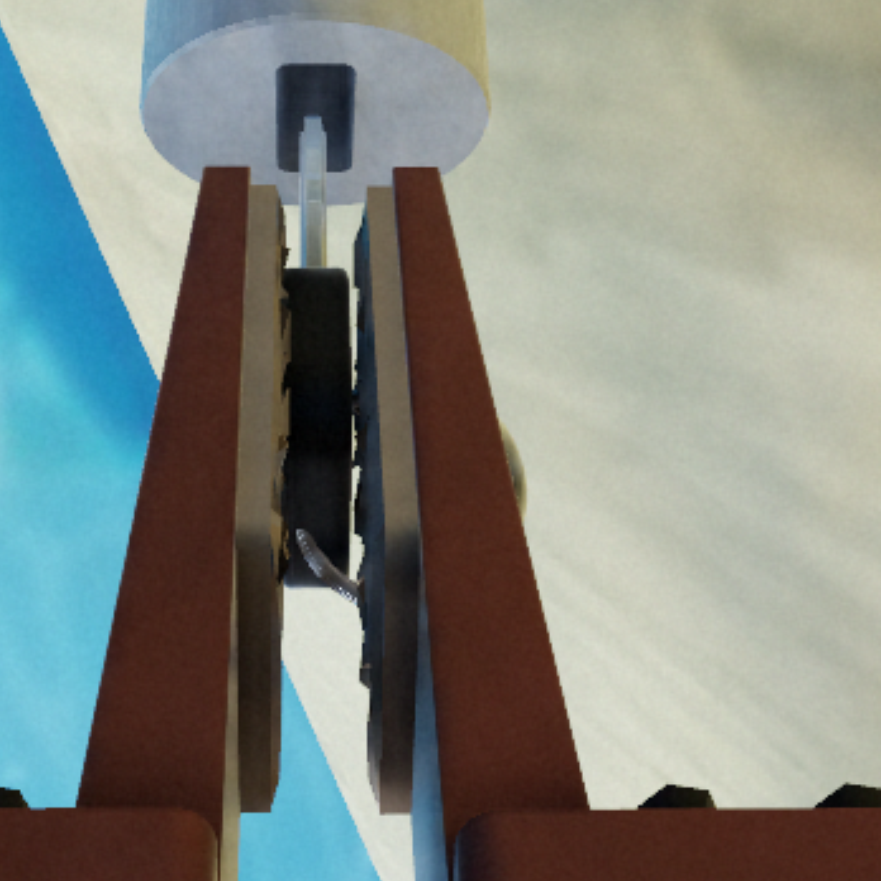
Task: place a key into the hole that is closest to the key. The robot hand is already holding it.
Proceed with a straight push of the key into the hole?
No. Swing the key's rear end 19° away from the camera, pivoting on its leading end. Then slide it straight in.
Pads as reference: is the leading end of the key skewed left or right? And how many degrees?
0°
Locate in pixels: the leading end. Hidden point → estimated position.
[312, 119]
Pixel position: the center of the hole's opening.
[315, 120]
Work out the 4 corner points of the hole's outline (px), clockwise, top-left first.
[275, 63], [356, 64], [352, 171], [277, 171]
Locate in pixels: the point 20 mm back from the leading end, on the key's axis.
[313, 280]
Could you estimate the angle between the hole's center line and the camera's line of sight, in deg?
58
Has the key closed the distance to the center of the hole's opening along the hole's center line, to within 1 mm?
Yes
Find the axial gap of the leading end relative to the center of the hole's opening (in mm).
0.3
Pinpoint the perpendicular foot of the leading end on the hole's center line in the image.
[315, 123]
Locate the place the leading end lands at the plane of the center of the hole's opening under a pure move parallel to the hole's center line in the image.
[312, 116]
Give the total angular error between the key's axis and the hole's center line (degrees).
19
